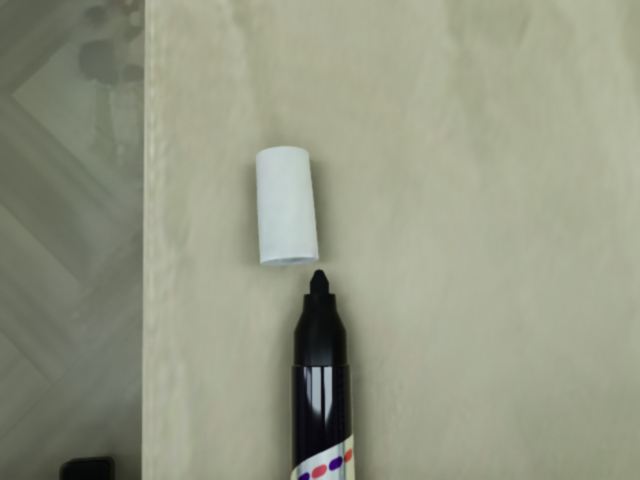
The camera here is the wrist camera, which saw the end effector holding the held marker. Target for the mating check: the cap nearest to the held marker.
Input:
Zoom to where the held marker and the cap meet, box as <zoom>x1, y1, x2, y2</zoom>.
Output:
<zoom>240, 220, 420, 400</zoom>
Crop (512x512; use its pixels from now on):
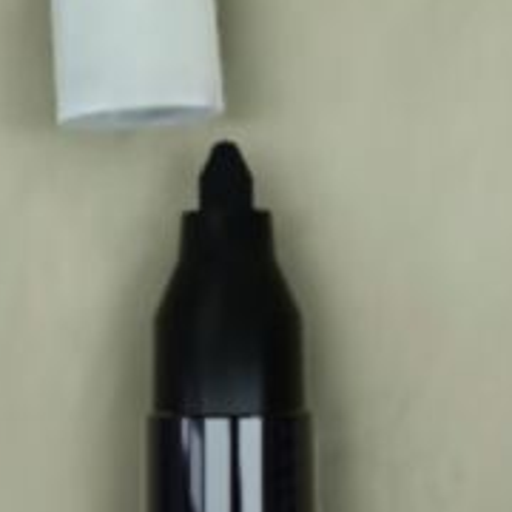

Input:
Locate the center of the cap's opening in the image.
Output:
(141, 118)

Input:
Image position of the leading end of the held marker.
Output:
(225, 139)

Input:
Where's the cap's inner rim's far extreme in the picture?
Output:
(144, 127)

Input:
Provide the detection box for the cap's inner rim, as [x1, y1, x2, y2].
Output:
[60, 105, 221, 129]

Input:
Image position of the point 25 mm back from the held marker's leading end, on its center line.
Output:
(229, 432)

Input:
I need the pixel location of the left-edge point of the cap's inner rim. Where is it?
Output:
(60, 124)

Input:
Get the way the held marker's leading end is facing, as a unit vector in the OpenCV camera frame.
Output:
[-0.02, -0.98, 0.19]

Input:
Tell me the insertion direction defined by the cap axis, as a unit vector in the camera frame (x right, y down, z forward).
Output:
[-0.08, -0.98, 0.16]

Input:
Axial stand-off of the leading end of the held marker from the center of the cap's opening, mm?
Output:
2.2 mm

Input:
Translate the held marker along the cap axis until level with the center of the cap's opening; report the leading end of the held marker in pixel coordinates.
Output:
(223, 114)

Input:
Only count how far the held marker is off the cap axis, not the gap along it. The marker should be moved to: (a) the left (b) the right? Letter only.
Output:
a

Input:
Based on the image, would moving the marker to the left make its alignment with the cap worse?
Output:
No

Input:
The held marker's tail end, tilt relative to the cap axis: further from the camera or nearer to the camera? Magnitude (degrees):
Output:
Nearer, 1°

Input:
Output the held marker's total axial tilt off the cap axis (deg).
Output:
4°
